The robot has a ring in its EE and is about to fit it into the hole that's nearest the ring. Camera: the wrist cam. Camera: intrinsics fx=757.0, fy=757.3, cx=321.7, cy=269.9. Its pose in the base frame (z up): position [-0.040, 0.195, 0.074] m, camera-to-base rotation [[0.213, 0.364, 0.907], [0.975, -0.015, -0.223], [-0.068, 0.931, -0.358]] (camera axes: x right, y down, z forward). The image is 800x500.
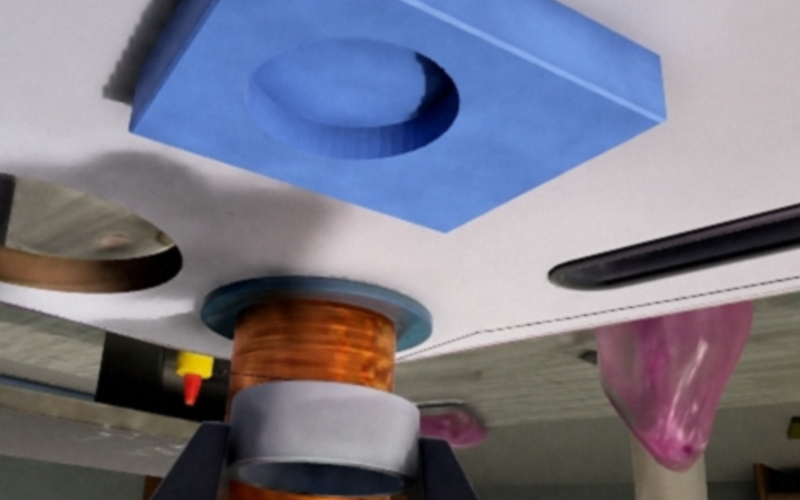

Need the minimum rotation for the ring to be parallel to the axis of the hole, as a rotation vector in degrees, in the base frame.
[1, 5, 0]
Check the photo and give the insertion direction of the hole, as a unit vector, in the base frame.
[0.00, 0.00, -1.00]
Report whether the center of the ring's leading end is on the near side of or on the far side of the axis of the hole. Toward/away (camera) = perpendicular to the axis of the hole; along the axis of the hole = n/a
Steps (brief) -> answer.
Leading end at (325, 408), hole at (351, 106)
Gap along the axis ≈ 41.6 mm
Pushed straight in, it lands at (342, 157)
Its miss has a component of 51.6 px to the far side
Scale that way ≈ 3.39 px/mm
Offset = 51.6 / 3.39 = 15.2 mm
Answer: Far side
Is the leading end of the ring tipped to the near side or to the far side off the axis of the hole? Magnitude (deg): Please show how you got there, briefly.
If it were straight, the ring would be seen about 79° from end-on
It's seen about 74° from end-on
Its rear end leans 79 - 74 = 5° to the near side, so its leading end points to the far side
Answer: 5° to the far side
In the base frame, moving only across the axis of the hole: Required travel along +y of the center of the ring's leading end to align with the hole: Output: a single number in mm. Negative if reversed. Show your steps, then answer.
Move right ≈ 0.9 mm, along [0.22, 0.98, 0.00]
Move to the far side ≈ -15.2 mm, along [0.98, -0.22, 0.00]
y: 0.9 × 0.98 + -15.2 × -0.22 = 4.2 mm
Answer: +4.2
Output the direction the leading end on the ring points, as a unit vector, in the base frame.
[0.08, -0.02, -1.00]
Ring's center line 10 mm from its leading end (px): (320, 478)
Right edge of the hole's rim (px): (458, 112)
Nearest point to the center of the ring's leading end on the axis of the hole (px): (333, 386)
